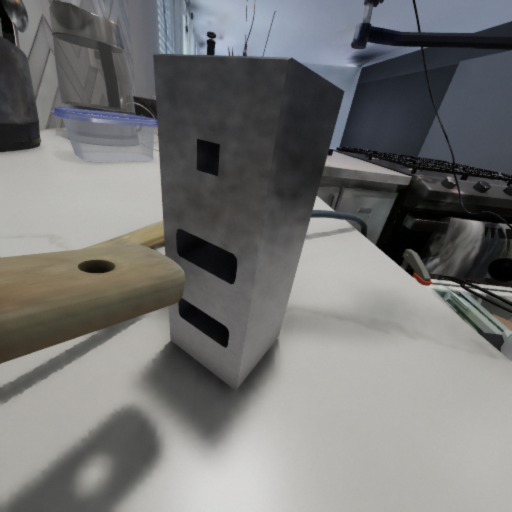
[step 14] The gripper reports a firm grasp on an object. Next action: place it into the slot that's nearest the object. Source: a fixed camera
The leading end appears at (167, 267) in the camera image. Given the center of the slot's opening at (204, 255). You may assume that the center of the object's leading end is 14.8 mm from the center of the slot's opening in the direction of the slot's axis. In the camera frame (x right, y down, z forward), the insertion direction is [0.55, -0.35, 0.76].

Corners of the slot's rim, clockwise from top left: (175, 226), (238, 256), (234, 286), (176, 254)
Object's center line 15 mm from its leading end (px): (115, 278)
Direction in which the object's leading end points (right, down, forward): [0.56, -0.14, 0.82]
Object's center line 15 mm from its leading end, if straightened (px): (118, 290)
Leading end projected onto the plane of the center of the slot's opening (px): (202, 251)
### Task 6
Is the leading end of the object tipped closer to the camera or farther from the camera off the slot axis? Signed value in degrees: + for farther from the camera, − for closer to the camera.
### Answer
5
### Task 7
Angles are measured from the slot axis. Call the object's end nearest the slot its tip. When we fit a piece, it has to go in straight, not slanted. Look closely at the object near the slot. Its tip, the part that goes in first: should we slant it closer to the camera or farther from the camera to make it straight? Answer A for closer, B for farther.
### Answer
A
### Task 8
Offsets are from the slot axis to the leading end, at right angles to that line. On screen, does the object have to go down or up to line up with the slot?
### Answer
Down
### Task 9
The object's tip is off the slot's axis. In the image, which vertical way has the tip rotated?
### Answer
Down
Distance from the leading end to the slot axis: 2 mm
